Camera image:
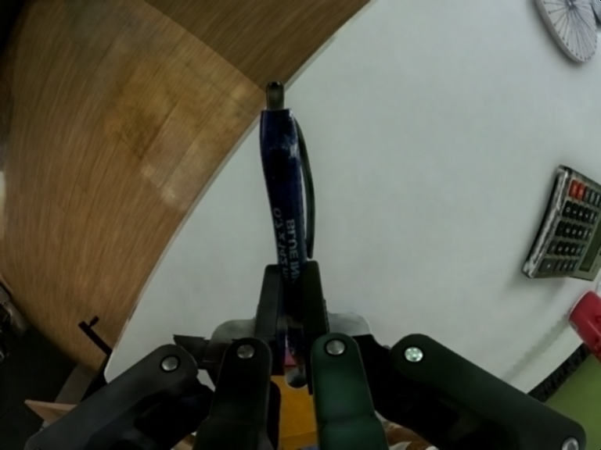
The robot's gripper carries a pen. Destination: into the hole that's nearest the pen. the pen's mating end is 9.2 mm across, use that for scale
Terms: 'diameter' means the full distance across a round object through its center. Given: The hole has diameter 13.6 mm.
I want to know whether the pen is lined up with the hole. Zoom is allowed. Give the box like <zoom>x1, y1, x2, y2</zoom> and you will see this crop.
<zoom>250, 320, 350, 420</zoom>
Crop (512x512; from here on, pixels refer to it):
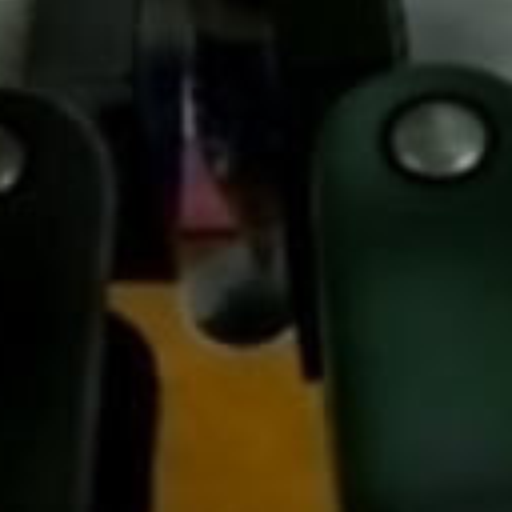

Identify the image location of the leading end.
(269, 265)

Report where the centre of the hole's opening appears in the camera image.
(244, 298)

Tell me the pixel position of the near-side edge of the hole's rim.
(250, 346)

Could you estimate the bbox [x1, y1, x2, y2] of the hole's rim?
[186, 251, 303, 346]

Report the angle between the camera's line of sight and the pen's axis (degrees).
28 deg

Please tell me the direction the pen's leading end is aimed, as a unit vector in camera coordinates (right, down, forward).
[0.05, 0.87, 0.49]

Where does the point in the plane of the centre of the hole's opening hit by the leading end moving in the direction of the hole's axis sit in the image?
(271, 284)

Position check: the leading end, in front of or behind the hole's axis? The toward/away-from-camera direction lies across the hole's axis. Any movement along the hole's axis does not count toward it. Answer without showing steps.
Behind

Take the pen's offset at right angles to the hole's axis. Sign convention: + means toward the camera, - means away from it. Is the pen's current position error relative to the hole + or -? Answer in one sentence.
The error is -.

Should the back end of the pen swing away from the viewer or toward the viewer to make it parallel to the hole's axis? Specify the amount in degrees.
Away, 4 deg

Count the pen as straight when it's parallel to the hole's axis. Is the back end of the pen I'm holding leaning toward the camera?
Yes.
